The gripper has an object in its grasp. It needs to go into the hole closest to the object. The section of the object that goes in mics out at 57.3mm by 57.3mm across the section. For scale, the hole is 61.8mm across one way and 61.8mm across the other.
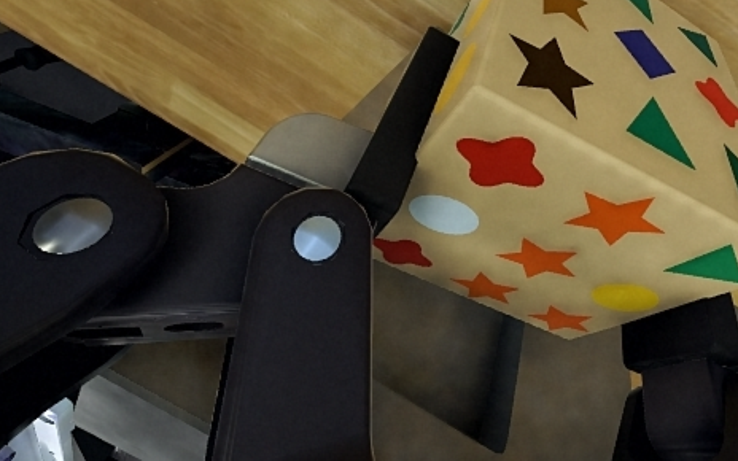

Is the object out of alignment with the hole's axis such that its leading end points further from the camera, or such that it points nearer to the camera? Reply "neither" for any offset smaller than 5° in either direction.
Further

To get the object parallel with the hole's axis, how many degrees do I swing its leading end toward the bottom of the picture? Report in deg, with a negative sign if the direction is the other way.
+3

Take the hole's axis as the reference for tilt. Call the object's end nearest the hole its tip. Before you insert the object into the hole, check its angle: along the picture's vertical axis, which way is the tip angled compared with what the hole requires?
Up

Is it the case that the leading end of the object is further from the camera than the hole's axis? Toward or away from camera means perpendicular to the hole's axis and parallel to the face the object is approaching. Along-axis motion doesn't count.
Yes

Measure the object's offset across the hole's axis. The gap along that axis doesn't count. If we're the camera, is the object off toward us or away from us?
away from us

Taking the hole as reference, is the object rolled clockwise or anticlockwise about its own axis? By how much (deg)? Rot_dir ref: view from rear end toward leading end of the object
Anticlockwise, 9°
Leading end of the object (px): x=487, y=188
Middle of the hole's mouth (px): x=433, y=255
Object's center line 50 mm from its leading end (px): x=615, y=78
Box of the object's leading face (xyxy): [340, 70, 575, 342]

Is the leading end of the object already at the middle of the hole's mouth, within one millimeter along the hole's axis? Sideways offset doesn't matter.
No
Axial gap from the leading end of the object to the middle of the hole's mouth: 19.0 mm
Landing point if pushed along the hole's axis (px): x=450, y=224
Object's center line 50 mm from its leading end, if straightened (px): x=620, y=56
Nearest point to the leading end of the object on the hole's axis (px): x=472, y=217
